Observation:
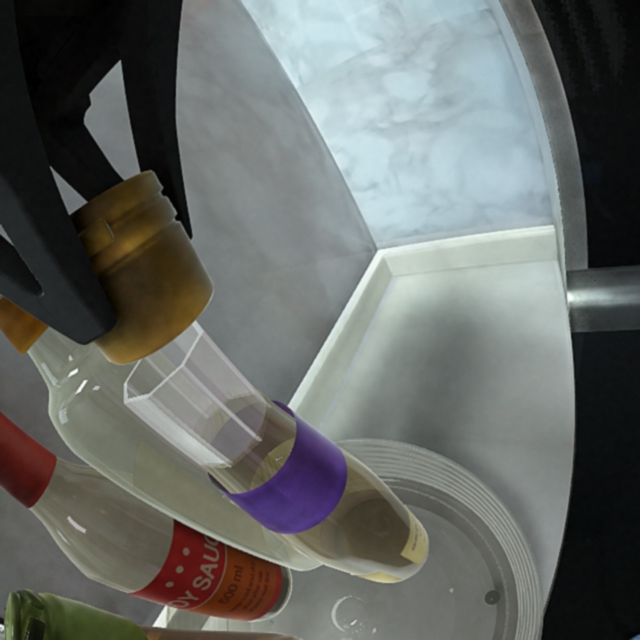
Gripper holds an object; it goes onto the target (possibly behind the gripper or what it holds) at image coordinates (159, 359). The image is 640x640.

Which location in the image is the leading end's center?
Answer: [158, 318]

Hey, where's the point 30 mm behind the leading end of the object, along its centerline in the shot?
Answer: [96, 217]

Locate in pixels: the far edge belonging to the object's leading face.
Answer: [145, 305]

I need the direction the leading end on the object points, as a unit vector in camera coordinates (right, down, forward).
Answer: [0.32, 0.77, 0.56]

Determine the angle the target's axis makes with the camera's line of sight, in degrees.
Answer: 72°

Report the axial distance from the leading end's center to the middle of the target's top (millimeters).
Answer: 6.7 mm

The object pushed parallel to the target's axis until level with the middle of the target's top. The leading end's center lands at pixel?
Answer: [174, 337]

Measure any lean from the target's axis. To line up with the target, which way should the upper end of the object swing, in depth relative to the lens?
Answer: Away from the lens

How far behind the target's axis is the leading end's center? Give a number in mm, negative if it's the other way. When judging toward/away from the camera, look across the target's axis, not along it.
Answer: 4.3

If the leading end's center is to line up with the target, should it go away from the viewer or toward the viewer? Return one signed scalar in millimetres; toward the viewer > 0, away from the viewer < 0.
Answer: 4.3

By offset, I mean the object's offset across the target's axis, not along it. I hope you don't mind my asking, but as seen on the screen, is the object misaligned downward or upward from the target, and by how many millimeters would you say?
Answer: Upward, 6.7 mm

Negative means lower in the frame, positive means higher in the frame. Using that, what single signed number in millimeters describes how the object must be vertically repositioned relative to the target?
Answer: -6.7 mm

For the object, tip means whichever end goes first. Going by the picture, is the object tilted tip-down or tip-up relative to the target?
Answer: tip-down
